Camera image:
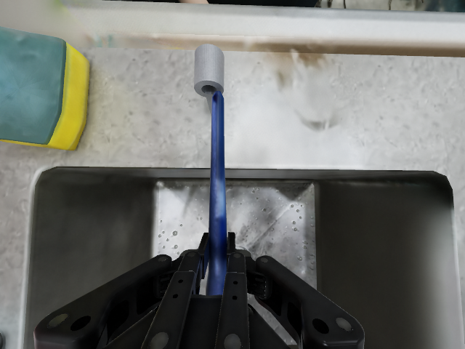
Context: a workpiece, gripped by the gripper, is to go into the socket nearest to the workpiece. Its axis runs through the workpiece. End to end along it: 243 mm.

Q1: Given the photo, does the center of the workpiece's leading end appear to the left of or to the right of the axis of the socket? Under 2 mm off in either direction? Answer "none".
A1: right

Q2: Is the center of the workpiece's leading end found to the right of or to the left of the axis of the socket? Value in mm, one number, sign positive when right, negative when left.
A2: 6.9

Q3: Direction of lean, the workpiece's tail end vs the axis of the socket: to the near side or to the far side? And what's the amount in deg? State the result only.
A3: far side, 13 degrees

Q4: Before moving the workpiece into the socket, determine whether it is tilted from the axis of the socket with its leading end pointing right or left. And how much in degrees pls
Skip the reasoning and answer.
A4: left, 1 degree
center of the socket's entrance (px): [209, 89]
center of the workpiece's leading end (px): [217, 92]
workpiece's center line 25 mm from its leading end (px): [217, 124]
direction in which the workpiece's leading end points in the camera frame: [0.01, -0.99, -0.17]
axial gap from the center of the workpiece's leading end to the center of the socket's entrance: 1.7 mm
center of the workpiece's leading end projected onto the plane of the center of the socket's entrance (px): [217, 90]
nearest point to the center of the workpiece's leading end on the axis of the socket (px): [209, 92]
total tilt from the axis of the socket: 13 degrees
